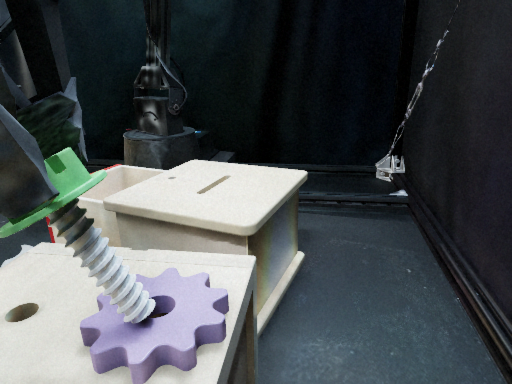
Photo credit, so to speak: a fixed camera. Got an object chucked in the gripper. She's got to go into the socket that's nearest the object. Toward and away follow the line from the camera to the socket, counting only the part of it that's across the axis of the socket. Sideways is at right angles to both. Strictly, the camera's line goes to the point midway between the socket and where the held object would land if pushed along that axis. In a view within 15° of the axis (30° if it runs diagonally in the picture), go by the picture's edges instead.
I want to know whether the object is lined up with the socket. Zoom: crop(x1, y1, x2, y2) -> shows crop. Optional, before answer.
crop(30, 180, 210, 360)
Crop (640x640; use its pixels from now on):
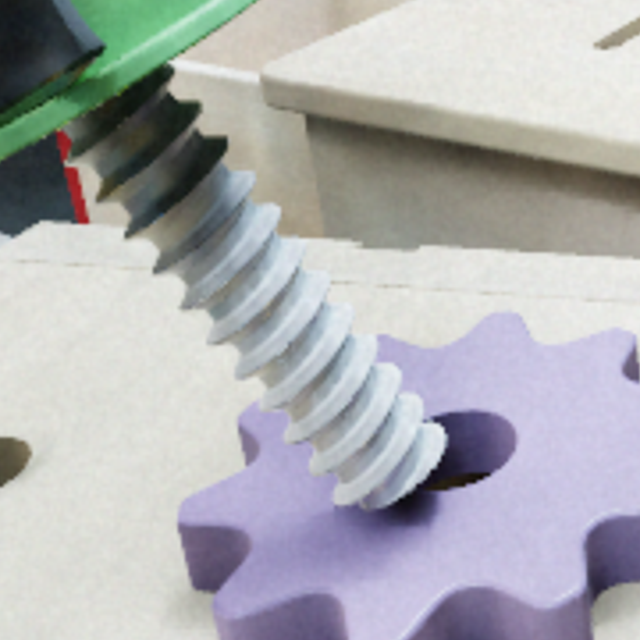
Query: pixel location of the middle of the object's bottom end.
(400,469)
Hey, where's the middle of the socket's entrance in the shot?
(453,447)
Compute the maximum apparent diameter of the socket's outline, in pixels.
131 px
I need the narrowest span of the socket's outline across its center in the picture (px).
75 px
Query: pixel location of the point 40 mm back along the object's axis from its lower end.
(150,142)
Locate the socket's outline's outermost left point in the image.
(388,463)
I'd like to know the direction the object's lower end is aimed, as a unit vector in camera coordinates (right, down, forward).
[0.45, 0.83, 0.32]
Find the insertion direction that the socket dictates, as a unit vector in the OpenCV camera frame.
[0.02, 0.94, 0.34]
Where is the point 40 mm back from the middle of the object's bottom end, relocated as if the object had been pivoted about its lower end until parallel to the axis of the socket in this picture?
(340,95)
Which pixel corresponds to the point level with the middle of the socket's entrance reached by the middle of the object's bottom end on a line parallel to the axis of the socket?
(405,499)
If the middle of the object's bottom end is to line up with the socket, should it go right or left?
right
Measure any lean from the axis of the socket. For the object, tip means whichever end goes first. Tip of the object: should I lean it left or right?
Left.
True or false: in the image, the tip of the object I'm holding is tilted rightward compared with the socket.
True
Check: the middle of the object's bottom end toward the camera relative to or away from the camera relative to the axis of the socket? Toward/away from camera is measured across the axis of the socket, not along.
toward
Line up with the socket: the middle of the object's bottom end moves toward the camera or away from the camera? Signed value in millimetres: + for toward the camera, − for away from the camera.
-6.5
